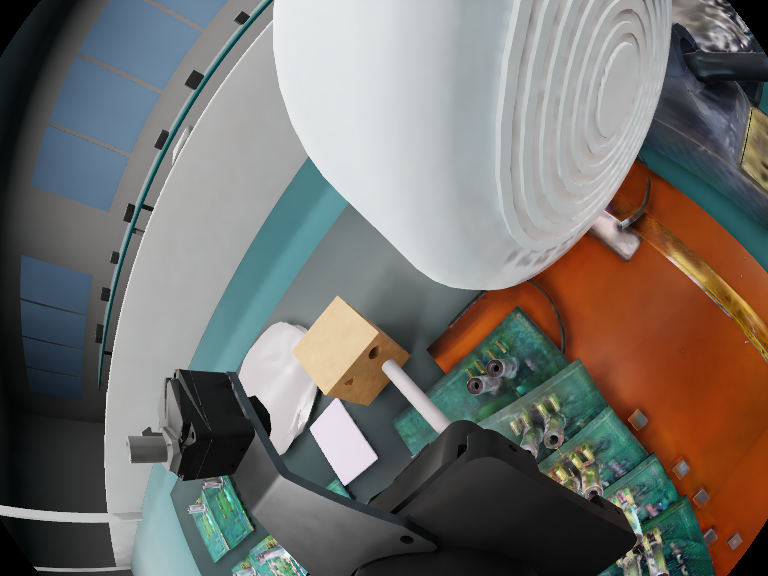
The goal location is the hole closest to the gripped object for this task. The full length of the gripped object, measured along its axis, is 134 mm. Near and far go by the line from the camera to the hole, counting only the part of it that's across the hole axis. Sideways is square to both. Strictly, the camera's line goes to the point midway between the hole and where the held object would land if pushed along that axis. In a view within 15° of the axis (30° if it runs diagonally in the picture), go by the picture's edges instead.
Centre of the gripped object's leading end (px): (387, 364)
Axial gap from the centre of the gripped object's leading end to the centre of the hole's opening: 8.3 mm
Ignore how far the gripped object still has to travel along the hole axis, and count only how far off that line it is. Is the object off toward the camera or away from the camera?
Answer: away from the camera
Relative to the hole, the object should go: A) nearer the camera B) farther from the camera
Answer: A
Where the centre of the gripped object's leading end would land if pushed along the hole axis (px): (379, 357)
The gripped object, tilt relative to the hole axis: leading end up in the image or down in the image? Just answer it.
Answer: Up
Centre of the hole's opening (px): (375, 352)
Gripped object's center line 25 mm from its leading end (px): (410, 390)
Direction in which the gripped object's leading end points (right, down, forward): [-0.56, -0.51, 0.64]
